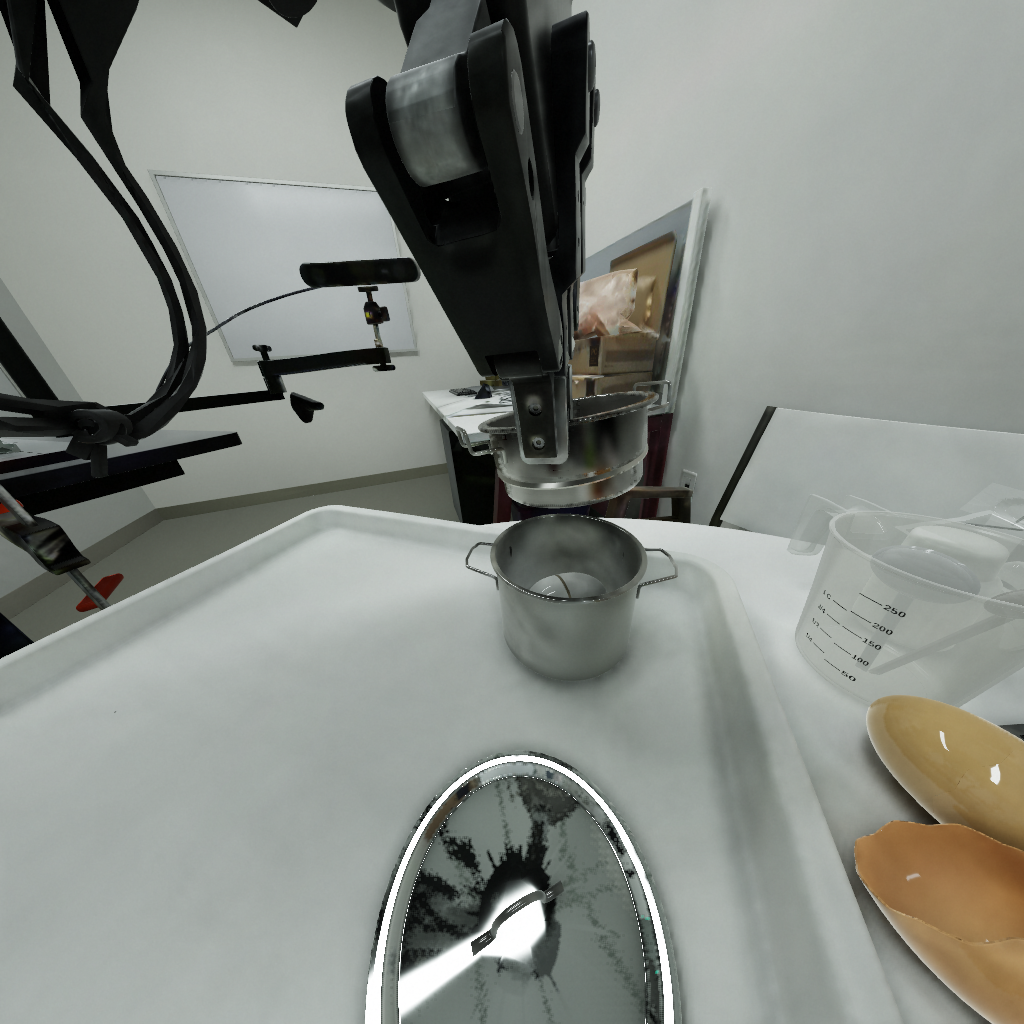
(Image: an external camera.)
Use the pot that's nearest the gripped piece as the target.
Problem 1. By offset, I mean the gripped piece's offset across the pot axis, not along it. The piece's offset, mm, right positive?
2.6 mm
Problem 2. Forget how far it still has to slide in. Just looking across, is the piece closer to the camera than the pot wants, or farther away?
farther away
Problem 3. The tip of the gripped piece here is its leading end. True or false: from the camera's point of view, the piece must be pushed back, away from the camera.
False
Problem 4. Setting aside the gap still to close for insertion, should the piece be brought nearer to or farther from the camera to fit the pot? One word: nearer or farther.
nearer
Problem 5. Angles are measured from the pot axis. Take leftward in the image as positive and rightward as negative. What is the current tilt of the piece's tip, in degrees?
-7°
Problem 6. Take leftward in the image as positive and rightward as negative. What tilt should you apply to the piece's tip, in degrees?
7°
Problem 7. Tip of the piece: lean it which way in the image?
Left
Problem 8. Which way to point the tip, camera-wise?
Away from the camera.
